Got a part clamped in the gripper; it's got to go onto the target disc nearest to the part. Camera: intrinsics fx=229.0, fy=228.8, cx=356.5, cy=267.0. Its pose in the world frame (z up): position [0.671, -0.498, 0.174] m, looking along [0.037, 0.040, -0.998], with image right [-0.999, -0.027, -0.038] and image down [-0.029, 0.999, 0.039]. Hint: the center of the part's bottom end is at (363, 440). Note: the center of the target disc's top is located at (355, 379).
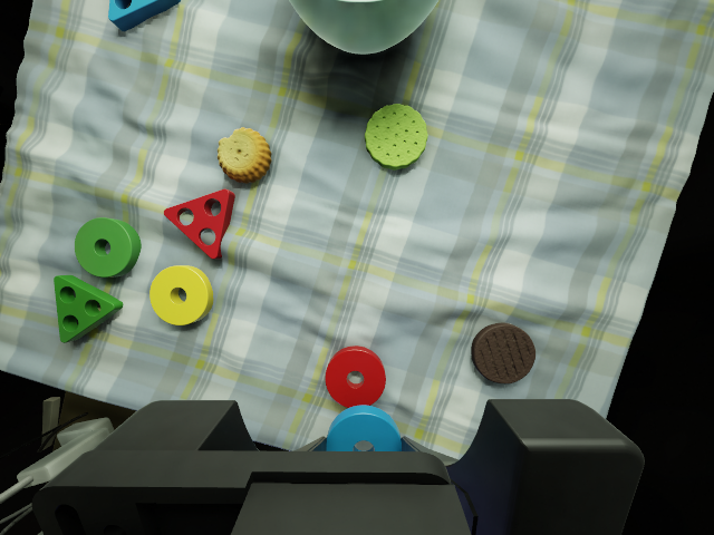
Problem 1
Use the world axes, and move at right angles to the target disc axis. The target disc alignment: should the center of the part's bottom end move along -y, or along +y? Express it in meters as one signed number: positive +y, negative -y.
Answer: -0.022

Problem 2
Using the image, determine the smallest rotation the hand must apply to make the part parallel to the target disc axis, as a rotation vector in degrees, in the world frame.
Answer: [-1, 1, 0]

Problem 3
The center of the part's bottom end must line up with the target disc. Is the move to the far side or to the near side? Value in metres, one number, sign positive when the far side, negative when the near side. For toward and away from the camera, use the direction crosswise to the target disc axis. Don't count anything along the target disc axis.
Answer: -0.022

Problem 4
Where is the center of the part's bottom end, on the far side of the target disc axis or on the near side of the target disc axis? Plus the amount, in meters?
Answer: Far side, 0.022 m

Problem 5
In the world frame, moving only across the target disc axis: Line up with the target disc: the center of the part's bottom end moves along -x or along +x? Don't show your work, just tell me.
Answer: +x

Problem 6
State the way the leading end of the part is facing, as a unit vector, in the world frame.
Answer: [0.02, 0.01, -1.00]

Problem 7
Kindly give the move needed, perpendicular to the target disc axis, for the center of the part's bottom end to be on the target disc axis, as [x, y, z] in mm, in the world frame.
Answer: [7.1, -21.9, 0.0]
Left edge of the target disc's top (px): (324, 377)
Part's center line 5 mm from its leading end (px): (363, 447)
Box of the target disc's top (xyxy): [324, 349, 386, 409]
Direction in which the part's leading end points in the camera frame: [0.02, -0.03, 1.00]
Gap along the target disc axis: 0.029 m
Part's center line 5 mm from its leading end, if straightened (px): (363, 447)
